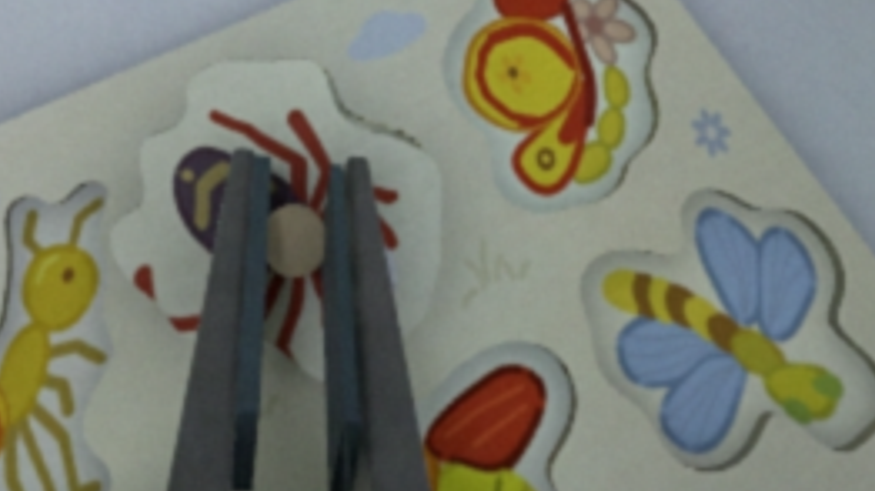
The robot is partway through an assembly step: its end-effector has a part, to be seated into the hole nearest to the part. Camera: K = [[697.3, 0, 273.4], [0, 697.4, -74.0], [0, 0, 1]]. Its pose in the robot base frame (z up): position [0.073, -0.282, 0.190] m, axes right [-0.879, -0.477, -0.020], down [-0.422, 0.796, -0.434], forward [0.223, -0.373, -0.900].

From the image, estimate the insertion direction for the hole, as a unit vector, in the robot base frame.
[0.00, 0.00, -1.00]
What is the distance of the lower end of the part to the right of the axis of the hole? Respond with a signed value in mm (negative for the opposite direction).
-4.6
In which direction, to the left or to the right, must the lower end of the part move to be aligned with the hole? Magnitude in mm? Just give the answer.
Right, 4.6 mm
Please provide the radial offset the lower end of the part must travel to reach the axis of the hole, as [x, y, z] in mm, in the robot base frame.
[-0.6, -8.7, 0.0]
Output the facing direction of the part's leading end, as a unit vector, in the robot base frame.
[0.19, -0.29, -0.94]
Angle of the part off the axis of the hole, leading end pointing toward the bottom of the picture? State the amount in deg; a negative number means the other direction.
-20
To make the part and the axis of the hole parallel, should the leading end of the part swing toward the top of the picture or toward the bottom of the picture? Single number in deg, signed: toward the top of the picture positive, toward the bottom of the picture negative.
-20
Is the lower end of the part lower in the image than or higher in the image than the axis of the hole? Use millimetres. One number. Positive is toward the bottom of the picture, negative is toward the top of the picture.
7.4
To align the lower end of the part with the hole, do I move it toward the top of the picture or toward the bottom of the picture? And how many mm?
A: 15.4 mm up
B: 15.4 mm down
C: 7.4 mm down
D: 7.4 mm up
D
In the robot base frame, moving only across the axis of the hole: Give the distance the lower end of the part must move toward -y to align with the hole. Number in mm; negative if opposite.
8.7
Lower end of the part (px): [279, 216]
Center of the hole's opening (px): [299, 191]
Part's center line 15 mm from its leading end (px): [281, 242]
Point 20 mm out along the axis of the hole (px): [300, 183]
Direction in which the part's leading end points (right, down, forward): [-0.01, 0.09, 1.00]
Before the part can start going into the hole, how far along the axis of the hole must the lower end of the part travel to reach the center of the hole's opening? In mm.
Unclear when looking along the axis: probably 18 to 38 mm. A look from the side would settle it.
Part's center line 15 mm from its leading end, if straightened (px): [278, 211]
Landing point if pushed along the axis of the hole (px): [281, 224]
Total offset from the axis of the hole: 8.7 mm
